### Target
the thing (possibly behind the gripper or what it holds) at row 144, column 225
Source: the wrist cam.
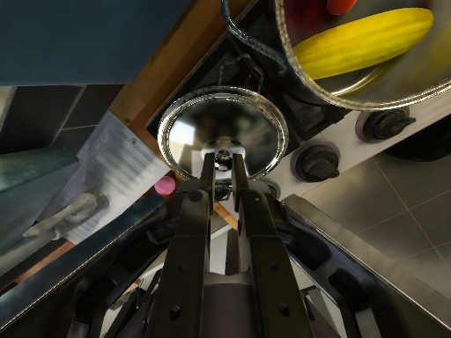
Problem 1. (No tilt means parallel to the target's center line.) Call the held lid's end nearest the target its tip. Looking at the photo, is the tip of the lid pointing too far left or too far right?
It's pointing too far left.

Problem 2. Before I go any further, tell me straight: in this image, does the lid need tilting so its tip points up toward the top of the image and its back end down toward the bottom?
No

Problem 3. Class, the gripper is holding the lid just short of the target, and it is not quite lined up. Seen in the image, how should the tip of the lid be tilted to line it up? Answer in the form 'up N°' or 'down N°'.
down 26°
